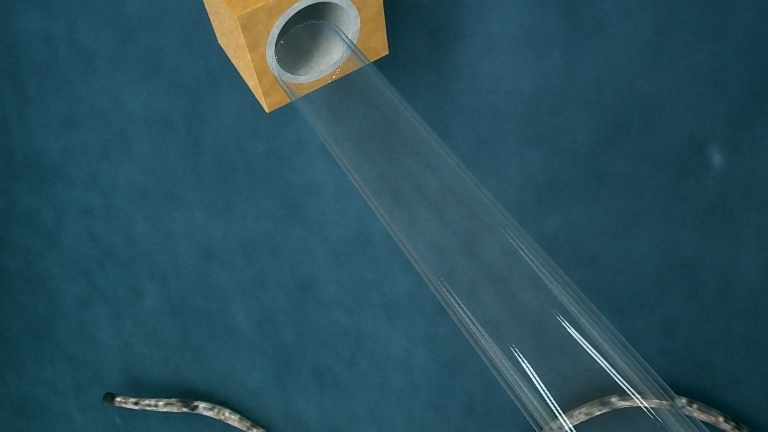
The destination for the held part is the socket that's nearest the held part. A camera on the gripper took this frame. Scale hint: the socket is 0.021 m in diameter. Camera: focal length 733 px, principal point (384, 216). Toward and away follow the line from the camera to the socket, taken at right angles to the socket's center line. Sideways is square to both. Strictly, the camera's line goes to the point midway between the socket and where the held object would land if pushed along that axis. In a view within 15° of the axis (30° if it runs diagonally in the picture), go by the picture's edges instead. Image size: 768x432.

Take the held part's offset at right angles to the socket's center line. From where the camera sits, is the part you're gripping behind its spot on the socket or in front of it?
In front
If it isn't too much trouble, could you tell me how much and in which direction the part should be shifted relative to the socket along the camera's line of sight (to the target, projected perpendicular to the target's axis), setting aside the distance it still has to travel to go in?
2.3 mm away from the camera
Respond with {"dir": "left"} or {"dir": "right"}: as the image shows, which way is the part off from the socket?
{"dir": "left"}
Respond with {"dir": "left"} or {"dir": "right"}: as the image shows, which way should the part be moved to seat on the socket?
{"dir": "right"}
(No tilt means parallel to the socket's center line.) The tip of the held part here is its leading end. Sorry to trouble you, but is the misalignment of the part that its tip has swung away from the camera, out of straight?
Yes
